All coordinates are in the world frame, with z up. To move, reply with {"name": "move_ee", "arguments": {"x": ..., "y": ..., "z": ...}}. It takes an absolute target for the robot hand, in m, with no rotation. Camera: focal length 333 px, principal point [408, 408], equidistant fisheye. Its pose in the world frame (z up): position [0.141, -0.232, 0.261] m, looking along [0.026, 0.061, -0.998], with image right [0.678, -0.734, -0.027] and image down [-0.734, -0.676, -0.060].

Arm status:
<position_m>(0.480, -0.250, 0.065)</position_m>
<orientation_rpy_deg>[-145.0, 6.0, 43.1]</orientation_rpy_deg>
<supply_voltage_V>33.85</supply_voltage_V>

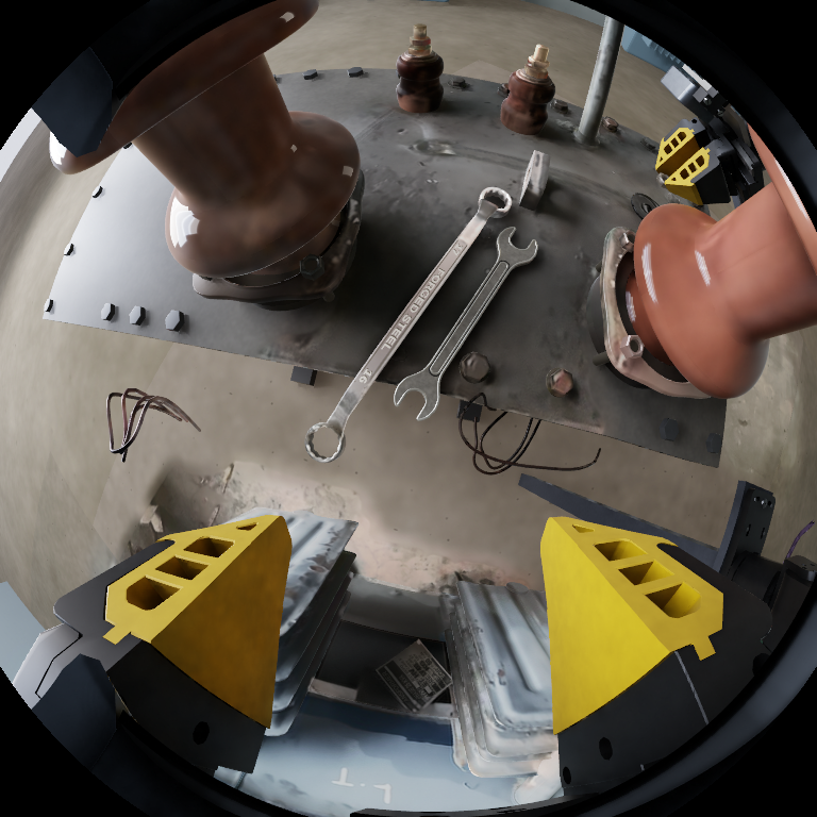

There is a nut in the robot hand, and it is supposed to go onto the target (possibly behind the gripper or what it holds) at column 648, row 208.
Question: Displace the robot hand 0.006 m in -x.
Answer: {"name": "move_ee", "arguments": {"x": 0.474, "y": -0.250, "z": 0.065}}
